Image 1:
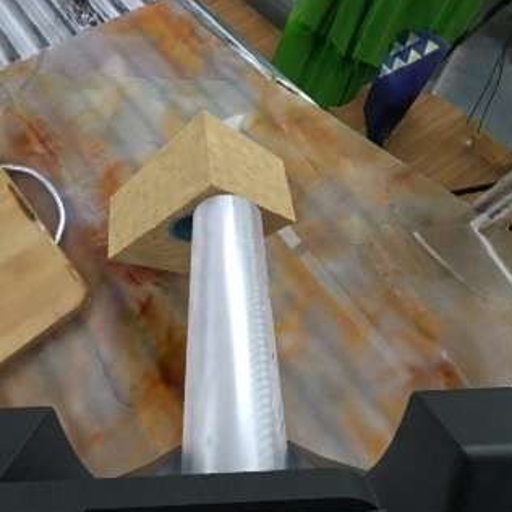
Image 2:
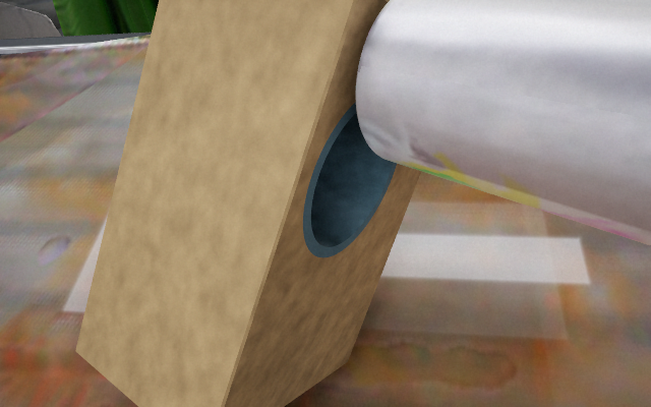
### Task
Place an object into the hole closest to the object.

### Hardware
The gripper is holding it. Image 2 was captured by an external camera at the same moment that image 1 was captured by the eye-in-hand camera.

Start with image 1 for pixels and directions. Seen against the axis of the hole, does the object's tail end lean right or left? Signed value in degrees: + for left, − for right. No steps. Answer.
5

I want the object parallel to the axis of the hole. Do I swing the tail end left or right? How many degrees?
5° right

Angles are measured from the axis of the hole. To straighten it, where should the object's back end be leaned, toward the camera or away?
It should be leaned away from the camera.

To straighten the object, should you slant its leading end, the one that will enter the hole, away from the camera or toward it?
toward

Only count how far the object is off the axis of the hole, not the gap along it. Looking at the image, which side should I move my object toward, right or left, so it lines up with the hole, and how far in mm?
Left, 15.7 mm

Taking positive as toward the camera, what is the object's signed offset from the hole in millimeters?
+23.9 mm

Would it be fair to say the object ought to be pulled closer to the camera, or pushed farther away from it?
pushed
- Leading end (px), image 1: (227, 217)
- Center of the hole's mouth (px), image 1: (203, 228)
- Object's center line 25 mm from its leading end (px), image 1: (228, 251)
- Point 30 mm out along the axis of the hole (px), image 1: (207, 270)
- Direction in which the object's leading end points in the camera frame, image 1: [-0.04, -0.81, 0.58]
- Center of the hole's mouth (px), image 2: (358, 175)
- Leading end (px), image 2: (409, 76)
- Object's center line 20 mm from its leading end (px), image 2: (486, 90)
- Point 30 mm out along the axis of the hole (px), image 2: (462, 221)
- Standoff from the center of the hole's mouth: 6.5 mm
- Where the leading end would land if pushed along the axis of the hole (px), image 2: (386, 69)
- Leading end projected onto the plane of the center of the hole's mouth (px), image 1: (225, 208)
